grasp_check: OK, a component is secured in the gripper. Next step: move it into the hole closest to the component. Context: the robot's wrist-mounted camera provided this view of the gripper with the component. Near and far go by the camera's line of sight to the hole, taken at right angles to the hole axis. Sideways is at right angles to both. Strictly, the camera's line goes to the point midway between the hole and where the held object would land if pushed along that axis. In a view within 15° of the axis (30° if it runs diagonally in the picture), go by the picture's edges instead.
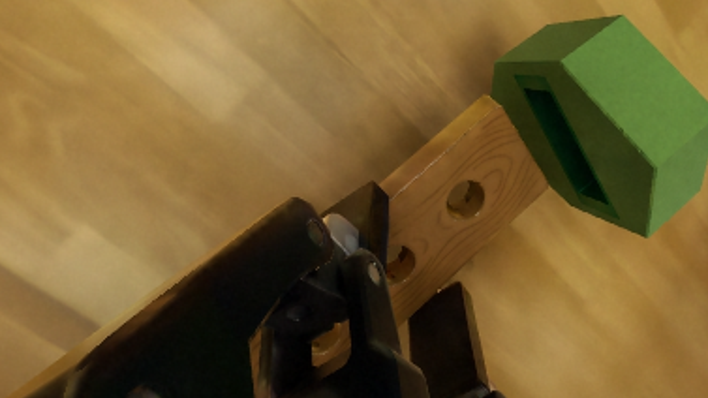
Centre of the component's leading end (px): [521, 139]
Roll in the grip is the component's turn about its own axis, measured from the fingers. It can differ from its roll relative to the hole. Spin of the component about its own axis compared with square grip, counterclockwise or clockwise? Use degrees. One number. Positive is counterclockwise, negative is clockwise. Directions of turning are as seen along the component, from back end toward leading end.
-9
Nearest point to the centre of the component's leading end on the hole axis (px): [542, 165]
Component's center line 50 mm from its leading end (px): [409, 238]
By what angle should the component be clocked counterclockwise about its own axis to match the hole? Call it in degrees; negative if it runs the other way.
13
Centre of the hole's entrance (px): [566, 146]
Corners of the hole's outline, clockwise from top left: [523, 88], [551, 90], [609, 205], [578, 193]
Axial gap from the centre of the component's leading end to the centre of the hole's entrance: 11.3 mm
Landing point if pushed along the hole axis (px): [545, 120]
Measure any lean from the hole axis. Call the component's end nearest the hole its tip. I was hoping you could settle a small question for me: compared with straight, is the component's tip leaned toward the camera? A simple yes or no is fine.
Yes
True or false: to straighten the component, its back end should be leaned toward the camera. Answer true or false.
true
